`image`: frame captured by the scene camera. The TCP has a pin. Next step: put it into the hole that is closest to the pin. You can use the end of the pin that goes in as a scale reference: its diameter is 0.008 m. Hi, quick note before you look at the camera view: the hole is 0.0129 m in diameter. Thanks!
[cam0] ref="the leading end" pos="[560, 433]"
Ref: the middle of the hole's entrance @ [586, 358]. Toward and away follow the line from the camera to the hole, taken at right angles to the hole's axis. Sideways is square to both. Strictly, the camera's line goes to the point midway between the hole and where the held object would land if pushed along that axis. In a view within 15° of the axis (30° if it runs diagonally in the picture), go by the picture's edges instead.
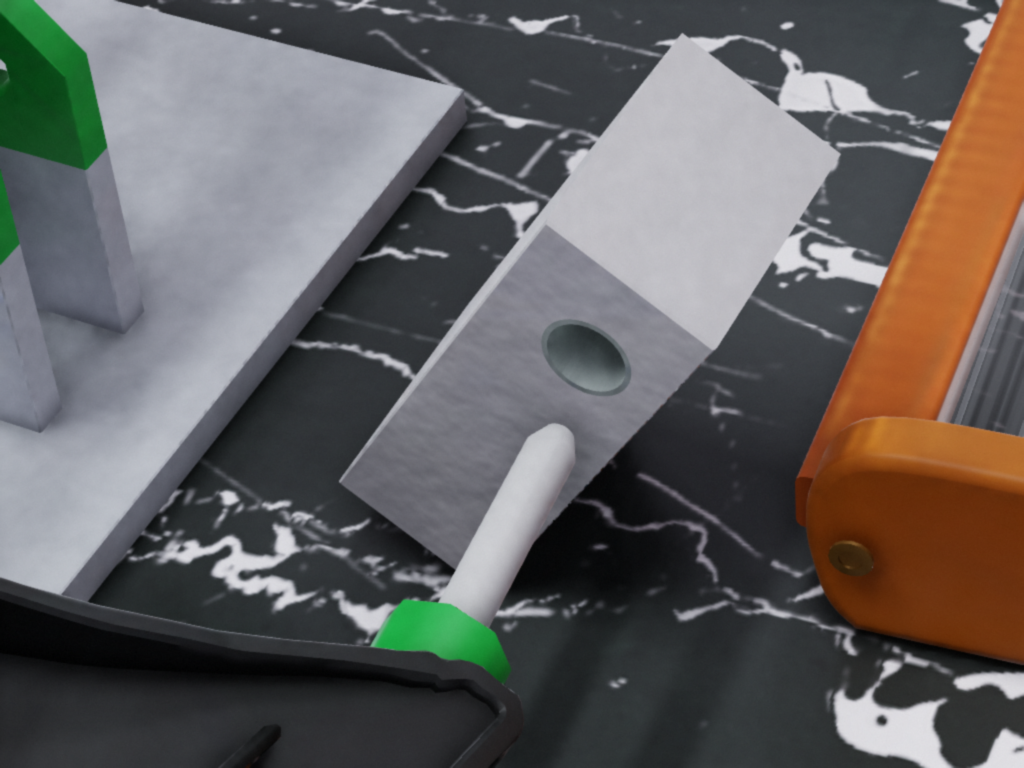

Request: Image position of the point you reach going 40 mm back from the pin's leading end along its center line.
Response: [455, 631]
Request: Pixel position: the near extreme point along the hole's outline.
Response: [601, 334]
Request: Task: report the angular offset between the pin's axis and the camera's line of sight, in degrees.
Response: 52°
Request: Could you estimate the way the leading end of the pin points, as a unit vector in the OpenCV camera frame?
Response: [0.38, -0.68, 0.62]
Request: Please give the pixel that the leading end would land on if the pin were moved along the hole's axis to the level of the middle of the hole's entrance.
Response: [579, 405]
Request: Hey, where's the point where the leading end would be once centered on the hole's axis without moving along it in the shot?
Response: [566, 386]
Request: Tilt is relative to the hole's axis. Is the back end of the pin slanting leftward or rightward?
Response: It slants rightward.
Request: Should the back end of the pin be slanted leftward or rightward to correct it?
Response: It should be slanted leftward.
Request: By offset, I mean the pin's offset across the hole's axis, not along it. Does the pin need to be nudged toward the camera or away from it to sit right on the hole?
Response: Toward it
